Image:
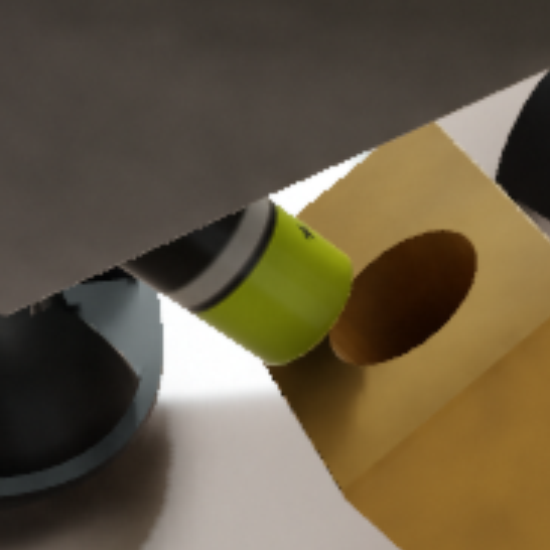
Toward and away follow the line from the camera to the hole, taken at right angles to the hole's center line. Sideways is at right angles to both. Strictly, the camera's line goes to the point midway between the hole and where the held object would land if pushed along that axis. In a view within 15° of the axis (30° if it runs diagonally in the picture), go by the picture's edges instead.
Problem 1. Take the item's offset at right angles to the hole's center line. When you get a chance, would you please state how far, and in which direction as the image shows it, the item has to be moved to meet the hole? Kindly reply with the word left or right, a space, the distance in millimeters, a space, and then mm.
right 6 mm

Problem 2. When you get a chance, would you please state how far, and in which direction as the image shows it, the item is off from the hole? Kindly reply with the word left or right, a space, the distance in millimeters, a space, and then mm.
left 6 mm

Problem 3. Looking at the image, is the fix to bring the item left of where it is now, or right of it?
The fix is to bring it right.

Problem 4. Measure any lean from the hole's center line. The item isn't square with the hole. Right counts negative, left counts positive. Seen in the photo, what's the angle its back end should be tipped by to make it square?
-9°

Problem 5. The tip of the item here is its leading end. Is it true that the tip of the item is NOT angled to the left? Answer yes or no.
yes

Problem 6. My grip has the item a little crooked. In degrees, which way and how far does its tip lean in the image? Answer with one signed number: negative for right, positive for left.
-9°
